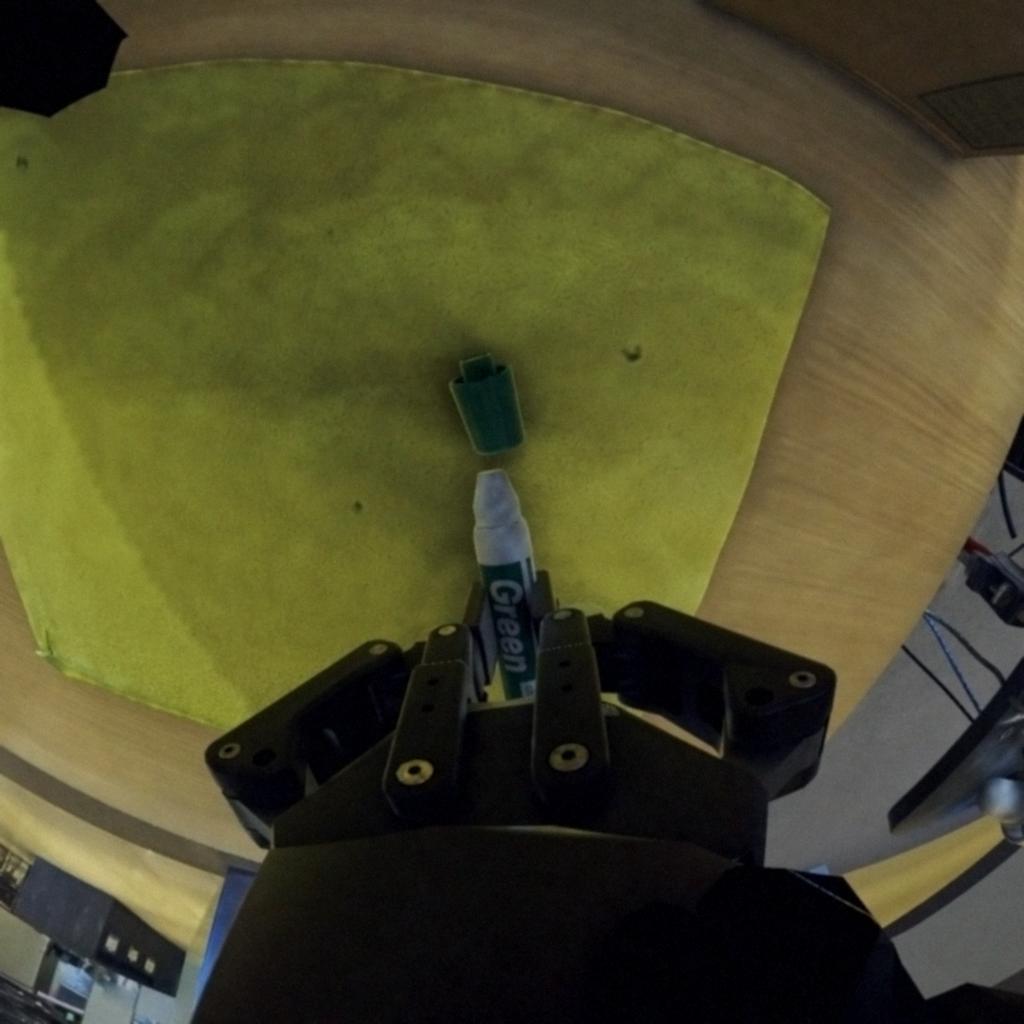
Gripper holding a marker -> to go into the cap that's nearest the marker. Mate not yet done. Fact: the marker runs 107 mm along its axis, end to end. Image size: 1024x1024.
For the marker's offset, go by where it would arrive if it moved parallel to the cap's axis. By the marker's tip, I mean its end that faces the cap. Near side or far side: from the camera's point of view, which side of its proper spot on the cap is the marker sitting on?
Near side

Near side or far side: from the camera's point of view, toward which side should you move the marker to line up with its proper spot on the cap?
Far side

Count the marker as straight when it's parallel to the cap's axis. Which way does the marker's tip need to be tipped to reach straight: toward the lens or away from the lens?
Toward the lens, by 16°.

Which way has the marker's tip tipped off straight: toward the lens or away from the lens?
Away from the lens, by 16°.

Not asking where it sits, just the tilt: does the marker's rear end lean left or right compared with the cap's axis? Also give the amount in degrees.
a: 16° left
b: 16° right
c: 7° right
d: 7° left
d

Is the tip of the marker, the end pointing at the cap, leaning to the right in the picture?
Yes

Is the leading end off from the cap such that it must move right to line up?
yes

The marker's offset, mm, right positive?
-5 mm
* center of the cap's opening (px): [500, 443]
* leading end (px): [490, 471]
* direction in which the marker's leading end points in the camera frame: [-0.16, -0.97, -0.19]
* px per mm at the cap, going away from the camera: 1.1
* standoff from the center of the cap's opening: 7 mm
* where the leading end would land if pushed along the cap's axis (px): [484, 450]
